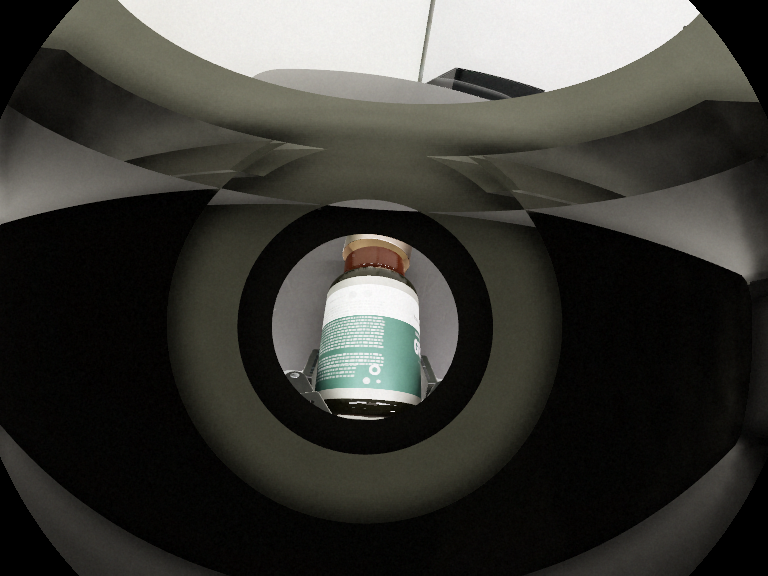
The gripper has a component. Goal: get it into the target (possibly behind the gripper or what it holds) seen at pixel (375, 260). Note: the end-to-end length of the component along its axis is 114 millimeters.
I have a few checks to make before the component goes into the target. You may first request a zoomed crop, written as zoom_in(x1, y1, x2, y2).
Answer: zoom_in(210, 180, 470, 440)
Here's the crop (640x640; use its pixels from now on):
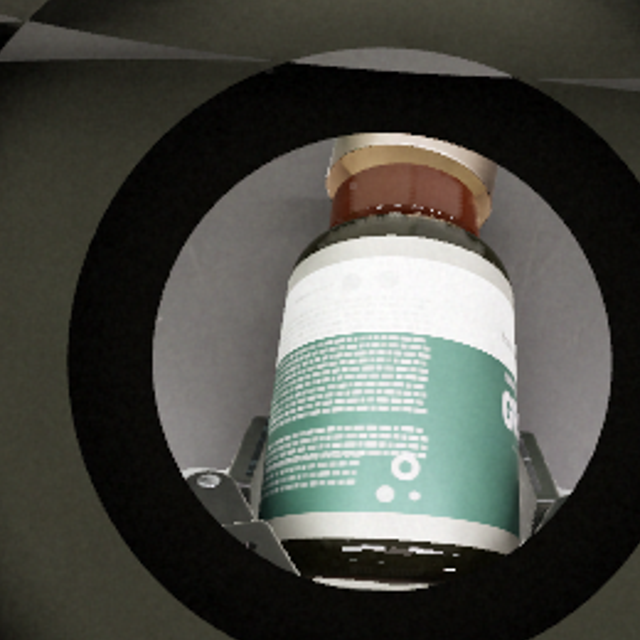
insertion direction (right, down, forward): [0.15, -0.85, 0.50]
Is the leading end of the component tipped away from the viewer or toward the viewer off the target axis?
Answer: away
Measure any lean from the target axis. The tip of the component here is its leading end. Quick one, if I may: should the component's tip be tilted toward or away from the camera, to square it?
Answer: Toward
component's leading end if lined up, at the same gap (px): (404, 212)
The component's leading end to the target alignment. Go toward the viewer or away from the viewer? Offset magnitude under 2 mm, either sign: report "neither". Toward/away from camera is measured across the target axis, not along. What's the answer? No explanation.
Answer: neither
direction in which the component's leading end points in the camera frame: [0.03, -0.83, 0.56]
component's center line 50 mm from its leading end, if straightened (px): (375, 361)
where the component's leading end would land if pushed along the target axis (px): (408, 197)
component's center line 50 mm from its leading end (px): (396, 358)
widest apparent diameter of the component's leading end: 147 px
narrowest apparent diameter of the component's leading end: 91 px
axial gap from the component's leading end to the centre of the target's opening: 6 mm
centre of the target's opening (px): (407, 197)
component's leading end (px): (404, 212)
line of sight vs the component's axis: 52°
